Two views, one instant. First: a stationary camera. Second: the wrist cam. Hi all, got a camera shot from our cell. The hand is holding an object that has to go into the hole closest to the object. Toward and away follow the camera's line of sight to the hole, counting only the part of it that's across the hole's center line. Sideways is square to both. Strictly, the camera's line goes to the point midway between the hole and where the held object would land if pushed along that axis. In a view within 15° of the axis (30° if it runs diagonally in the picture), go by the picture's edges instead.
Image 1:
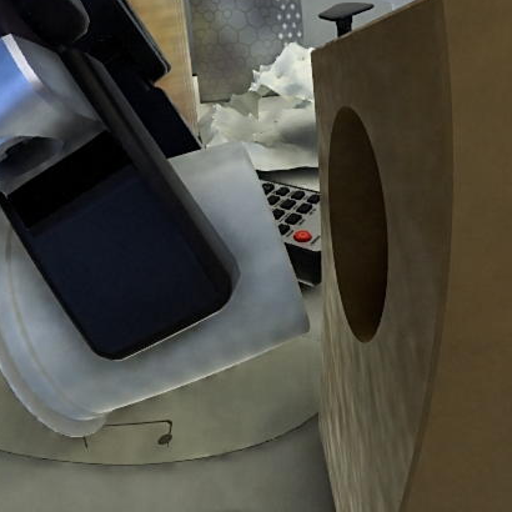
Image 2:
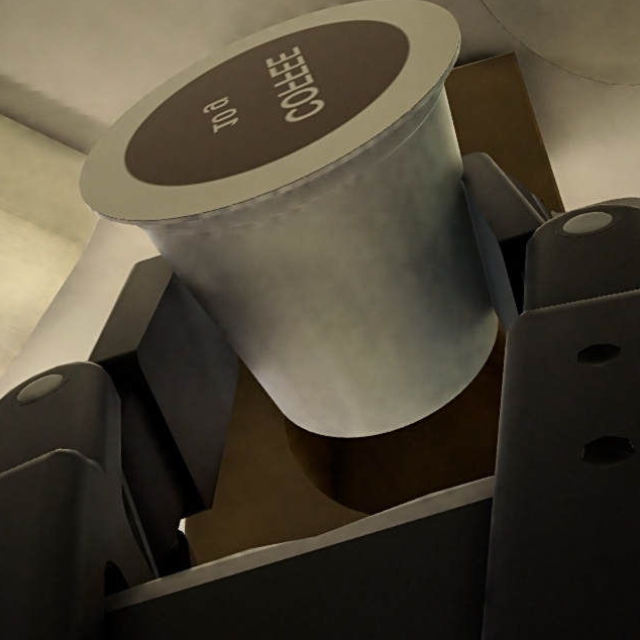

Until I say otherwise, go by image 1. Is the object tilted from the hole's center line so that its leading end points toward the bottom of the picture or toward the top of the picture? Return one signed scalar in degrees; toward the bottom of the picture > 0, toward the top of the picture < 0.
-16

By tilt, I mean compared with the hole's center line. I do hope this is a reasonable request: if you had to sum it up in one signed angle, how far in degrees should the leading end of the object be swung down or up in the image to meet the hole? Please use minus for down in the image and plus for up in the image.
-16°

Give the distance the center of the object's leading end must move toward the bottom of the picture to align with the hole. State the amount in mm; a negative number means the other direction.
0

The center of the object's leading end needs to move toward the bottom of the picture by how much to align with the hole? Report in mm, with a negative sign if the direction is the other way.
0
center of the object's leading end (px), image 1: [275, 234]
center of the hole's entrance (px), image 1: [351, 224]
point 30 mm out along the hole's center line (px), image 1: [186, 238]
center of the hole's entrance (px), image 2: [405, 390]
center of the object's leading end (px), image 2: [383, 345]
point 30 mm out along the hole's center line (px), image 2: [354, 289]
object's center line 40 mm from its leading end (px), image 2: [278, 126]
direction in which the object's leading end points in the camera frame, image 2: [0.35, 0.77, 0.54]
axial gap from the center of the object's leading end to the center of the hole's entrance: 14 mm
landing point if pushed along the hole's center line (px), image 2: [404, 388]
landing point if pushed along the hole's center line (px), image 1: [351, 227]
